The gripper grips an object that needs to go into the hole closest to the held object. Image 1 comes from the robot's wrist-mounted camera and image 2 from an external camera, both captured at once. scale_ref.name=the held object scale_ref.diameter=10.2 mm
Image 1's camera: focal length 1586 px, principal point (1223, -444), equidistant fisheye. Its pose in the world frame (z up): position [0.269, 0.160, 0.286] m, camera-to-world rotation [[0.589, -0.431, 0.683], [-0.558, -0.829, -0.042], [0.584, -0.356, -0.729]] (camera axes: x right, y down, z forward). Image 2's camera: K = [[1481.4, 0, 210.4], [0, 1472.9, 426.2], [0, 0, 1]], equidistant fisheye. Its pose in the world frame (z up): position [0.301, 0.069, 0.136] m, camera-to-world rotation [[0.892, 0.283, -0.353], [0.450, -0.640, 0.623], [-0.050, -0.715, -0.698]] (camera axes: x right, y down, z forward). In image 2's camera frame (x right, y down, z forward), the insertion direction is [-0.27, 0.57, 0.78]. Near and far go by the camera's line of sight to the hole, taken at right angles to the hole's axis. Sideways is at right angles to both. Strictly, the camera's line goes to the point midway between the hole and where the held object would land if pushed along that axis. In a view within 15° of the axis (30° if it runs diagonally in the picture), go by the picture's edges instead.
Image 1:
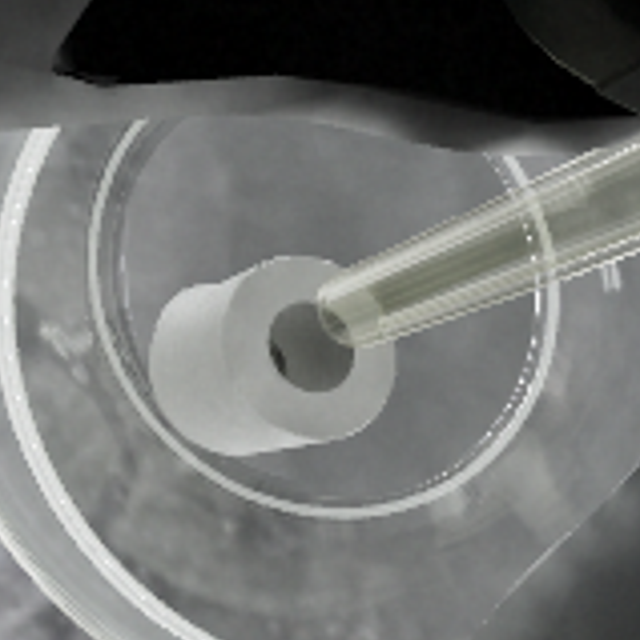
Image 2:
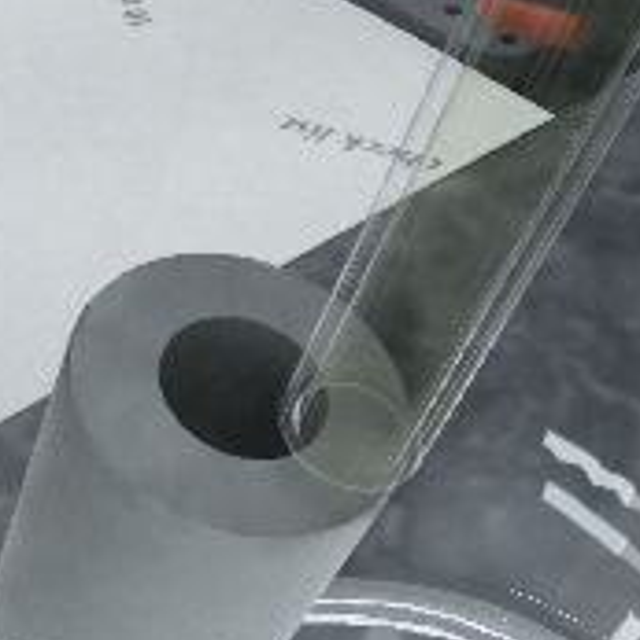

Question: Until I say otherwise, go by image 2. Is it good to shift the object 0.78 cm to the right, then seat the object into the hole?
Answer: No. That move goes the wrong way. Shift the object 0.78 cm to the left. Then push it straight in.
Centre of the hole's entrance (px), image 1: (311, 347)
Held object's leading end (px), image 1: (352, 310)
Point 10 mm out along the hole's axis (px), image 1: (337, 338)
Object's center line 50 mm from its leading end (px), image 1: (502, 249)
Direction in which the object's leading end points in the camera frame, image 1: [-0.73, 0.49, 0.47]
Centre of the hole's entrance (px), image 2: (244, 386)
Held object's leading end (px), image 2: (350, 431)
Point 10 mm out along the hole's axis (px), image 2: (290, 292)
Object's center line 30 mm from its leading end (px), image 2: (527, 97)
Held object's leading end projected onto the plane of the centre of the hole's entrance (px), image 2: (344, 440)
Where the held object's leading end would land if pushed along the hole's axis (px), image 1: (349, 311)
